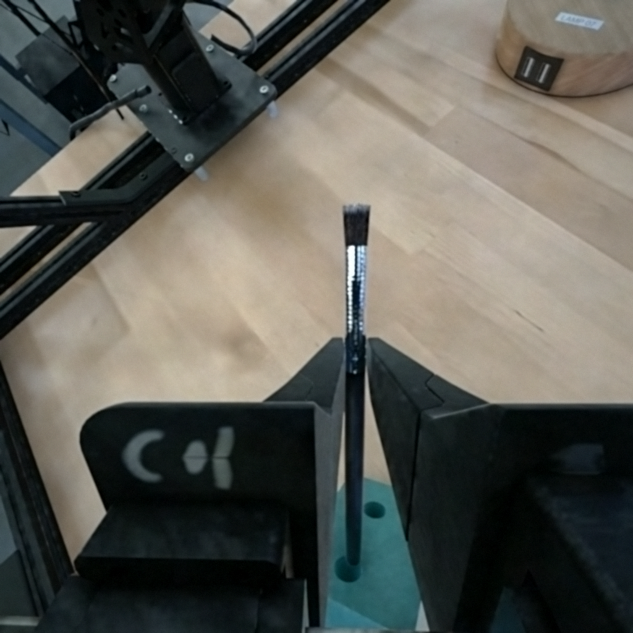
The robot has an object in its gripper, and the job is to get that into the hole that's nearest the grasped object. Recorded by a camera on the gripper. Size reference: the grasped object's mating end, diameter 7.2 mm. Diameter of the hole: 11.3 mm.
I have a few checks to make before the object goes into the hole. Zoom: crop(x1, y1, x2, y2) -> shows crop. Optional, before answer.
crop(280, 490, 400, 610)
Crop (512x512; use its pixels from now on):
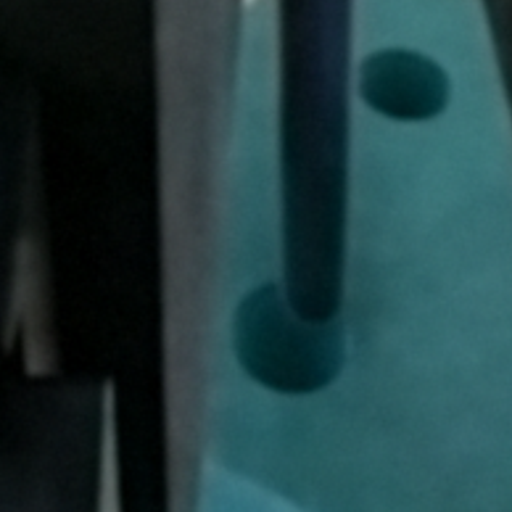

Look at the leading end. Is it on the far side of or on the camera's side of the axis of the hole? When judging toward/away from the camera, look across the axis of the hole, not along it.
Far side

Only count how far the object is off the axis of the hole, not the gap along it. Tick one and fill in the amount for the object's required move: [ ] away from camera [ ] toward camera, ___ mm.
Toward camera, 2 mm

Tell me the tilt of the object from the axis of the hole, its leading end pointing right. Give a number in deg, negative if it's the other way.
0

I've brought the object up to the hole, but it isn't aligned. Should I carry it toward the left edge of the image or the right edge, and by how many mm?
The left edge, 2 mm

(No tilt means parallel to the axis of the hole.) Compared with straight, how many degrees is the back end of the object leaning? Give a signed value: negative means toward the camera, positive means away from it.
-4°

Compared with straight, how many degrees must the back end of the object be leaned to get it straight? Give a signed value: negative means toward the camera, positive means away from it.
+4°
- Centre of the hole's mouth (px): [289, 335]
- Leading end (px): [313, 301]
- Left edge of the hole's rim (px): [229, 328]
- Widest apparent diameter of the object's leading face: 70 px
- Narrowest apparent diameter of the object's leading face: 62 px
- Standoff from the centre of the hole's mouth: 0.002 m
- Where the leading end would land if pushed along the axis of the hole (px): [312, 319]
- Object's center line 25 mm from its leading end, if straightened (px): [316, 66]
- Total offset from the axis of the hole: 0.003 m
